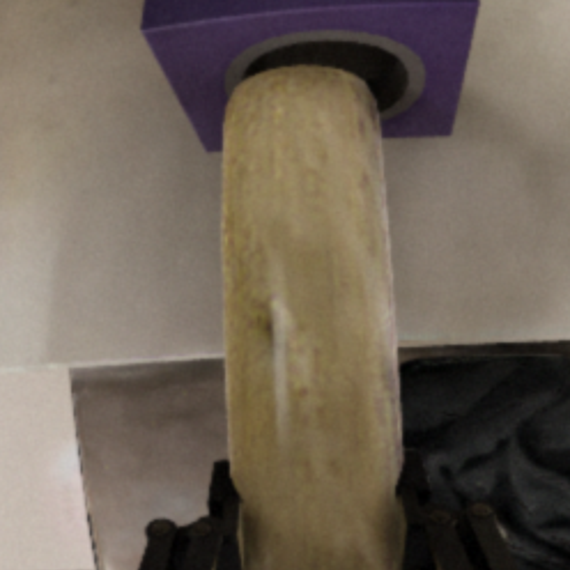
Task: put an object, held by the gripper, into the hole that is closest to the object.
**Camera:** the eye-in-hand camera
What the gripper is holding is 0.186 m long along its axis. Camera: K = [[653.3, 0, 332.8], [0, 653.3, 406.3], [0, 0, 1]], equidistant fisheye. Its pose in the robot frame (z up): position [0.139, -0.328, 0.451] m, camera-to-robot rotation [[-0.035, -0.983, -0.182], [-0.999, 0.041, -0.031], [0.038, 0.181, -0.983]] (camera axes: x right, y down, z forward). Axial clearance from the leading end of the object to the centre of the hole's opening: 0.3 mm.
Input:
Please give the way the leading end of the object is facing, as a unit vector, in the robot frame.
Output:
[0.96, 0.01, -0.27]

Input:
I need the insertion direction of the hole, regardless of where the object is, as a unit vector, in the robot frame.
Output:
[0.96, 0.00, -0.27]

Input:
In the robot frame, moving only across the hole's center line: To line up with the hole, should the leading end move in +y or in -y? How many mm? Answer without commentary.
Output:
-y, 7.3 mm

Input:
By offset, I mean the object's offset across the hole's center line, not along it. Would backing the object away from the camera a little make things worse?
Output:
Yes

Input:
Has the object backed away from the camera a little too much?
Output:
Yes

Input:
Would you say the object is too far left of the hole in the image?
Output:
Yes

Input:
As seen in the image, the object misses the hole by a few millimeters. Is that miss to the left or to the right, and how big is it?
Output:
To the left, 7.4 mm

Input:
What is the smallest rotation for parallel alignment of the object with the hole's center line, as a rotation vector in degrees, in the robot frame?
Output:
[0, 0, 0]
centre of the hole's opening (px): [325, 85]
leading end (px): [300, 91]
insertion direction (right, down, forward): [-0.04, -0.99, 0.09]
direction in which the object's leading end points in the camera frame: [-0.05, -0.99, 0.09]
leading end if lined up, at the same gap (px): [325, 86]
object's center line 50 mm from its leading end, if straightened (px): [305, 242]
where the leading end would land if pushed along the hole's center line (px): [300, 90]
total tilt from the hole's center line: 0°
